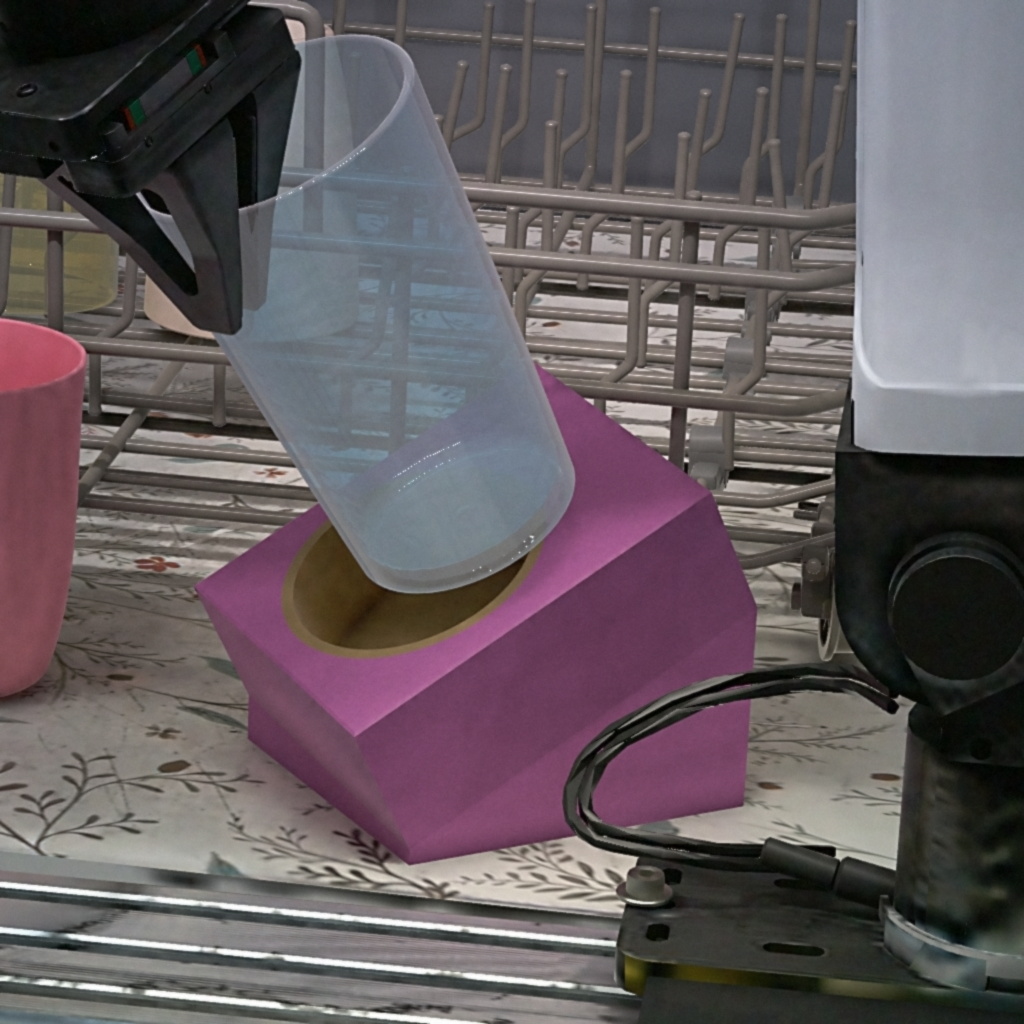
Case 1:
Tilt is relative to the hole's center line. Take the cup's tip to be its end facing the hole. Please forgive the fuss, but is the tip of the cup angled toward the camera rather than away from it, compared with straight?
Yes
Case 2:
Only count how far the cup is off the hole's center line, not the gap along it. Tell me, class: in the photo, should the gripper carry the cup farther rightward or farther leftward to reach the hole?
It should carry it farther leftward.
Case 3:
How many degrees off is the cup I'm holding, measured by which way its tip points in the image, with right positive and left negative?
2°
